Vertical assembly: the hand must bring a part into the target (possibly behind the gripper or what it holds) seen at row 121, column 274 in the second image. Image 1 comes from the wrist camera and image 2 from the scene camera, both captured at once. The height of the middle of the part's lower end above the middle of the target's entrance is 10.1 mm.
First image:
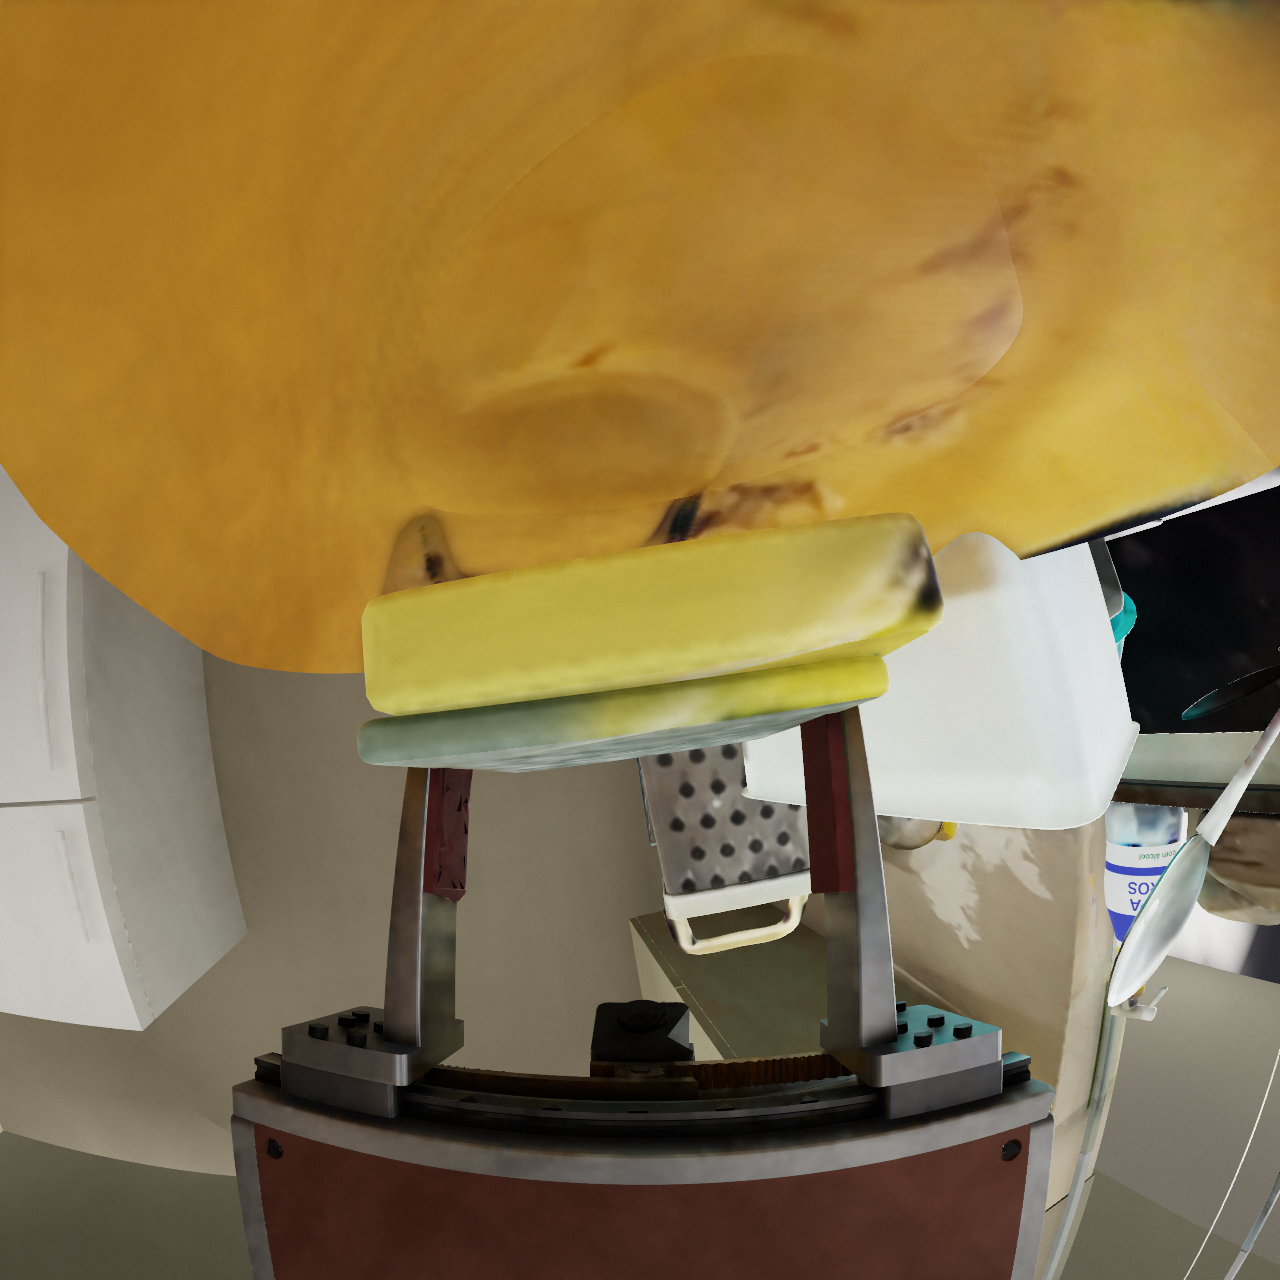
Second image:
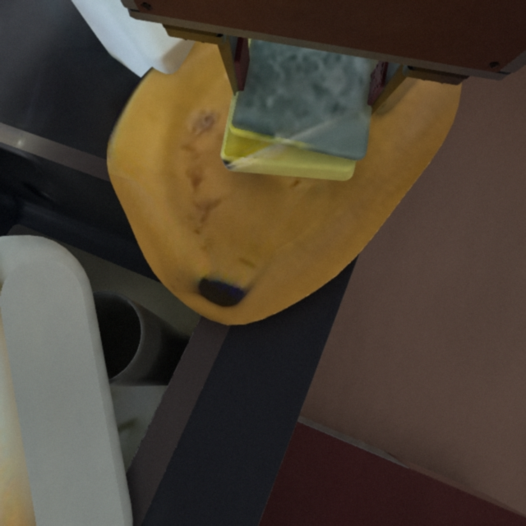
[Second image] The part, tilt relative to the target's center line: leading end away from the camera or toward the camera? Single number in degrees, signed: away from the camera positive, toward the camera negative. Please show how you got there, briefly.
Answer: If it were straight, the part would be seen about 43° from end-on
It's seen about 36° from end-on
Its rear end leans 43 - 36 = 7° toward the camera, so its leading end points away from the camera
Answer: 7
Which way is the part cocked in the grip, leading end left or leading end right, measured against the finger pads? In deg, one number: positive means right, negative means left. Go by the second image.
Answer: 8
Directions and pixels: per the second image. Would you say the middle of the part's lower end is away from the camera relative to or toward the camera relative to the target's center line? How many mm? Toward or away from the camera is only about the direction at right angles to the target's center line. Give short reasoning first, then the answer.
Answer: The second image: leading end at (301, 93), target at (274, 121)
The first image: leading end at (643, 637), target at (714, 569)
Let g be the gap along the axis, d the offset away from the second image's camera, and s the offset to the right in the second image
s ≈ 18.5 mm
In the second image it looks 15.4 mm out along the axis: 0.64 g + 0.77 d - 0.04 s = 15.4
In the first image it looks 12.2 mm out along the axis: 0.99 g + 0.17 d + 0.01 s = 12.2
Solving: g = 10.0 mm, d = 12.7 mm
Answer: away, 12.7 mm
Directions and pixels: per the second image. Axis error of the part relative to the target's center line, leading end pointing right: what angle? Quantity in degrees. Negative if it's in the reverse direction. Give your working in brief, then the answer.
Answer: Leading end at (301, 93)
20 mm back along its center line: (300, 72)
If it were straight, that would be at (301, 69)
The difference has a component of 1.1 px left
At about 1.64 px/mm, that's 1.1 / 1.64 = 0.7 mm
Its rear end leans asin(0.7 / 20) = 2° that way, so its leading end points right
Answer: 2
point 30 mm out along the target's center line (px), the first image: (737, 718)
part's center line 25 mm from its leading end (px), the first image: (661, 749)
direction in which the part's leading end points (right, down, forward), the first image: [-0.15, -0.97, 0.20]
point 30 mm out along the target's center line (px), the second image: (271, 87)
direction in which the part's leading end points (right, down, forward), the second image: [0.12, 0.20, 0.97]
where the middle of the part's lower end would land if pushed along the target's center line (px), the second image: (301, 104)
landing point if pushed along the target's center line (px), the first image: (636, 592)
